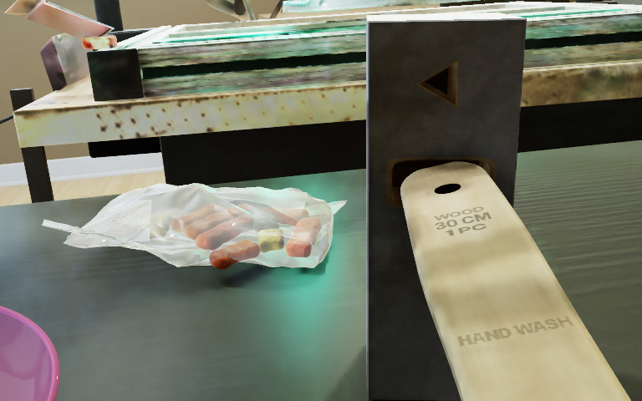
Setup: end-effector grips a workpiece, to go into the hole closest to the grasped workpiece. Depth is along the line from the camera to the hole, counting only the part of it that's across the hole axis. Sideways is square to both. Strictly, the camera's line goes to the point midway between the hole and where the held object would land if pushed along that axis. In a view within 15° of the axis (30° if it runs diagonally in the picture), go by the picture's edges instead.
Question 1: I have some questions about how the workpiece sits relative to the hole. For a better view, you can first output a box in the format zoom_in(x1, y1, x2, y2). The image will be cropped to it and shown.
zoom_in(350, 80, 570, 300)
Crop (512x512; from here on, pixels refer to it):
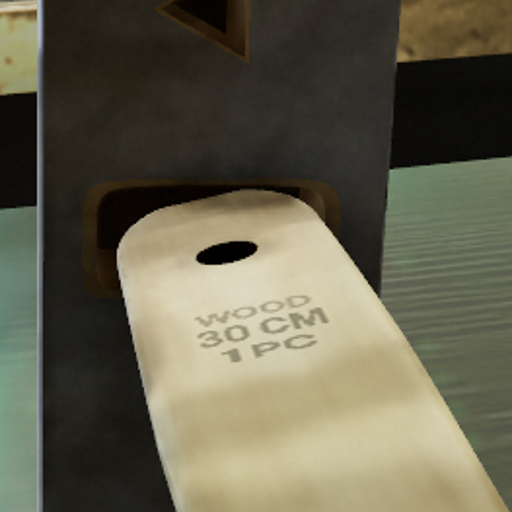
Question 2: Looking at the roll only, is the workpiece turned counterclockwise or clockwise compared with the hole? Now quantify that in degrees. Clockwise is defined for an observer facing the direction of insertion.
13° counterclockwise
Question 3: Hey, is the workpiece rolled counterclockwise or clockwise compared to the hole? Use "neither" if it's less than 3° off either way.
counterclockwise
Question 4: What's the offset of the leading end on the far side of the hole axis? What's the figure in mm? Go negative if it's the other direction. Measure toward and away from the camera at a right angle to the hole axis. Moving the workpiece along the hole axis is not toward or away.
-3.1
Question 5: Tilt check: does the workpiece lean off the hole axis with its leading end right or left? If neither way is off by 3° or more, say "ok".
ok
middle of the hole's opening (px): (209, 238)
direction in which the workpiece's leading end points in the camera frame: [0.04, -0.30, 0.95]
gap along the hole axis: 5.1 mm
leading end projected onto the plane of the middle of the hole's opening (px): (200, 215)
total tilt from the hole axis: 1°
